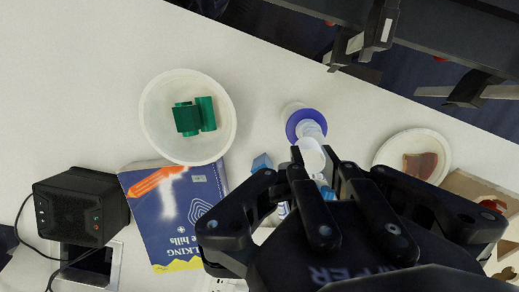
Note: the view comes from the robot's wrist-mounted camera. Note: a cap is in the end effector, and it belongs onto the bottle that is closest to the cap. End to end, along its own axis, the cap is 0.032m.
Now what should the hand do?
Tilt the cap's back end 4° toward the top of the picture, pivoting on its leading end. Move the cap 9.2 mm right and 7.7 mm toward the top of the picture. Then push it straight on.
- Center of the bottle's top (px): [315, 140]
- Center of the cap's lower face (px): [306, 148]
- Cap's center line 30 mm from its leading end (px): [312, 162]
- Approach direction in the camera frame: [0.00, -0.28, 0.96]
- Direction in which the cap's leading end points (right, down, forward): [-0.02, -0.35, 0.94]
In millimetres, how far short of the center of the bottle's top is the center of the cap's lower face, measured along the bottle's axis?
Hard to tell from this far: about 0 to 19 mm. A closer look would settle it.
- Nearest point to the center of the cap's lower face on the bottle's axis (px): [316, 140]
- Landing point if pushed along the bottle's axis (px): [305, 148]
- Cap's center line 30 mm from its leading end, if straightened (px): [312, 159]
